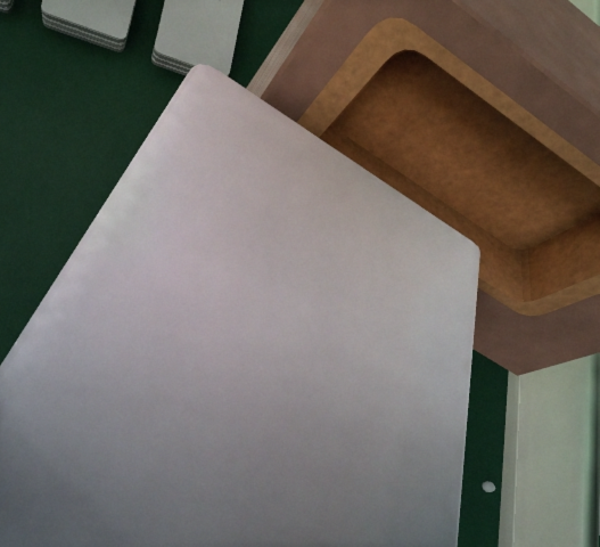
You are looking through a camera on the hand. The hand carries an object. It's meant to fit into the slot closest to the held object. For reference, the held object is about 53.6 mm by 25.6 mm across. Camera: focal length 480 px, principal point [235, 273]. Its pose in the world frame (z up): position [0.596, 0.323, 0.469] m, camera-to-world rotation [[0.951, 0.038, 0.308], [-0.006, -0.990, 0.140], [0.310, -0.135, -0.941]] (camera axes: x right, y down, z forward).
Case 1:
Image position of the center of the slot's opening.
[475, 199]
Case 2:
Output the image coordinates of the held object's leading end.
[307, 203]
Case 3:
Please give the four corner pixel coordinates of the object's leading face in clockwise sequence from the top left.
[197, 54], [489, 251], [380, 302], [146, 160]
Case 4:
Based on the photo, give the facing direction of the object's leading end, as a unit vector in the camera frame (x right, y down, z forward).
[0.32, -0.80, 0.51]
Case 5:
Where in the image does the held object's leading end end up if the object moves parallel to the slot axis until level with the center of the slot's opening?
[317, 172]
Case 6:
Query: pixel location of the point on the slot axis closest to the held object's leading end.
[474, 234]
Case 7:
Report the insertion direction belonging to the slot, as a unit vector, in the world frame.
[0.43, 0.83, -0.34]
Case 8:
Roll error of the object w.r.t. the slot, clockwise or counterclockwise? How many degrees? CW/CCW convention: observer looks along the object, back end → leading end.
clockwise, 1°
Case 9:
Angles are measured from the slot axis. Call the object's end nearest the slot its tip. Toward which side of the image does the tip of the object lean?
Right
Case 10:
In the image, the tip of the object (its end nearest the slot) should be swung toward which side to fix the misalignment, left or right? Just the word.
left
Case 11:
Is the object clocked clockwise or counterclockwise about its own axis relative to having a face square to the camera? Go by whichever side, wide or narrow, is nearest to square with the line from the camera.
clockwise
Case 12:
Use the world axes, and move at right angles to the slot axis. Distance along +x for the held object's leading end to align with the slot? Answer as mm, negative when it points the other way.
22.5
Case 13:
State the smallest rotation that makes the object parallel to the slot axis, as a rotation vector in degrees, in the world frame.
[-4, 2, -1]
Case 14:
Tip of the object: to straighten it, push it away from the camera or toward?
Away
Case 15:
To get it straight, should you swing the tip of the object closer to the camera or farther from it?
farther
